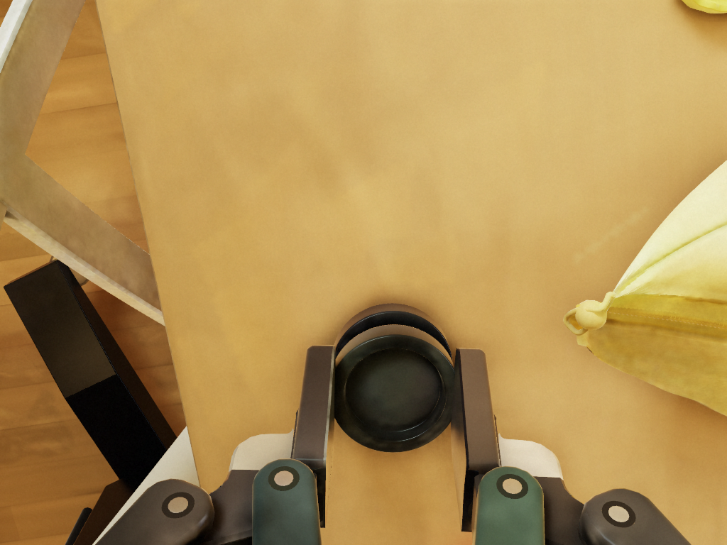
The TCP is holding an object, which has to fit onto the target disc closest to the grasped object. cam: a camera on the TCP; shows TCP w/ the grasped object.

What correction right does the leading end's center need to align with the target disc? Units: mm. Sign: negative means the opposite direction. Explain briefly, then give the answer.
Leading end at (392, 382), target disc at (392, 369)
Gap along the axis ≈ 6.4 mm
Pushed straight on, it lands at (391, 372)
Its miss has a component of 1.6 px left
Scale that way ≈ 3.87 px/mm
Offset = 1.6 / 3.87 = 0.4 mm
So: 0.4

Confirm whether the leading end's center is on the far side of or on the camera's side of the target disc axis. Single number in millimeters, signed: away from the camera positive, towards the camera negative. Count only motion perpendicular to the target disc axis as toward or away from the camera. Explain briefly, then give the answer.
Leading end at (392, 382), target disc at (392, 369)
Gap along the axis ≈ 6.4 mm
Pushed straight on, it lands at (391, 372)
Its miss has a component of 2.7 px away from the camera
Scale that way ≈ 3.59 px/mm
Offset = 2.7 / 3.59 = 0.8 mm
So: 0.8
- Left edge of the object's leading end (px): (330, 391)
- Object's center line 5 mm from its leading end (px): (393, 391)
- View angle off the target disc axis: 23°
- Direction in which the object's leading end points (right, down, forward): [-0.01, -0.30, 0.95]
